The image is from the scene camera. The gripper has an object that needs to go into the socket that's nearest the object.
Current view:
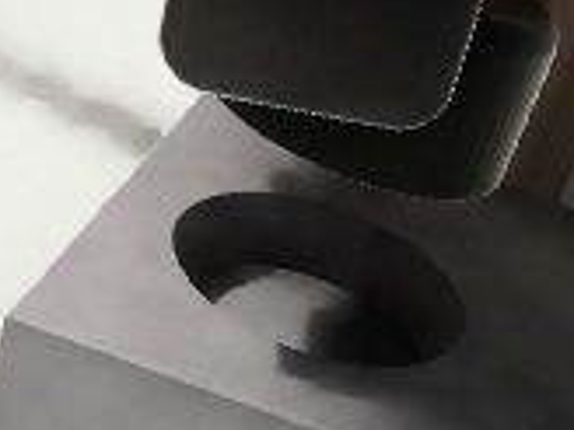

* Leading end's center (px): (356, 117)
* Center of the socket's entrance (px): (323, 271)
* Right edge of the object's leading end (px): (501, 178)
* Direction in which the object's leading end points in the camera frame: [-0.38, 0.84, 0.40]
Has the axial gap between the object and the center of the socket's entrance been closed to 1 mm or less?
No
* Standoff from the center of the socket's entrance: 16.2 mm
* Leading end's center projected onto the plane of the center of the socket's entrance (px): (301, 264)
